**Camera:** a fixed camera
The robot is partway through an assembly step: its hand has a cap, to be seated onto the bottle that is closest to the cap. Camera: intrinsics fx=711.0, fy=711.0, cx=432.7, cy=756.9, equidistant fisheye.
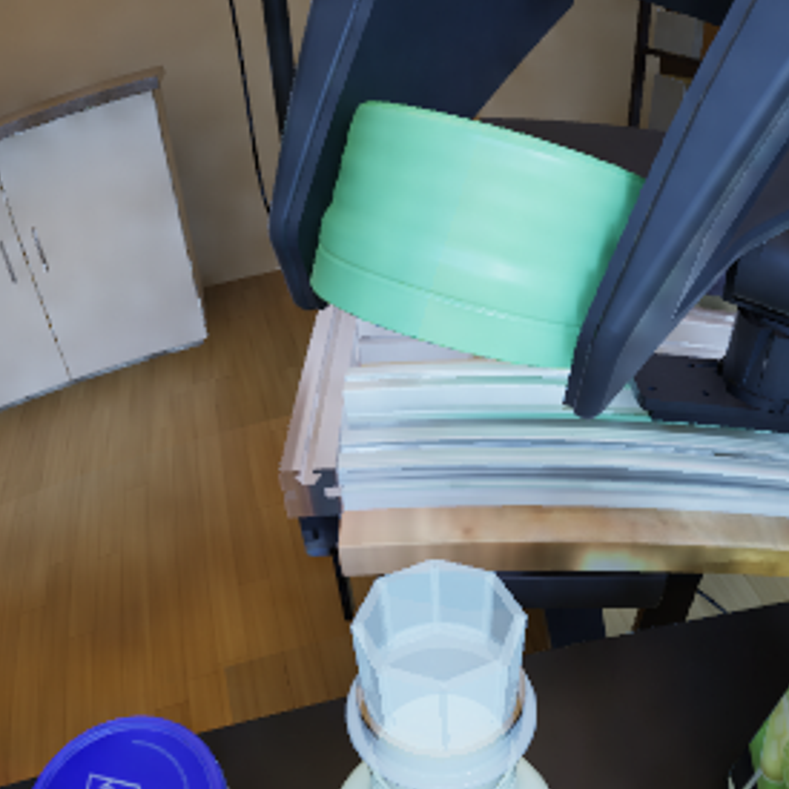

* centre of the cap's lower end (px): [457, 309]
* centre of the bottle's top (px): [438, 620]
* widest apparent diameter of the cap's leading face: 296 px
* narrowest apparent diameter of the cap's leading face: 69 px
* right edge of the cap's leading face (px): [595, 350]
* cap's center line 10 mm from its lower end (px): [490, 205]
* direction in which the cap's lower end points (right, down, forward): [-0.26, 0.61, 0.75]

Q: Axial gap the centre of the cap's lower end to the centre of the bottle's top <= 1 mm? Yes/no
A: no
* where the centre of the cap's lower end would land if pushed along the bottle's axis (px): [457, 588]
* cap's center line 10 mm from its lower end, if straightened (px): [456, 204]

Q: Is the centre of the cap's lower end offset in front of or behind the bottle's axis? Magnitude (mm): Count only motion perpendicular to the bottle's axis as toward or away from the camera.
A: behind, 5.2 mm

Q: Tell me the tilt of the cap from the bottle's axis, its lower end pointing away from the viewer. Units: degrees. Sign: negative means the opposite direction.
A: -10

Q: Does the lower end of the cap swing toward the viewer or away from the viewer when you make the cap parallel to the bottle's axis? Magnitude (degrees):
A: away, 10°

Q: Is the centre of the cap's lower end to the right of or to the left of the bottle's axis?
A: right

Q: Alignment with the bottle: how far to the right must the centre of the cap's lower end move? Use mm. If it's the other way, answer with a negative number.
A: -2.3

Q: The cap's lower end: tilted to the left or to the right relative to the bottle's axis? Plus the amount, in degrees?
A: left, 16°

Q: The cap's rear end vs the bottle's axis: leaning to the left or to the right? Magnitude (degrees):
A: right, 16°
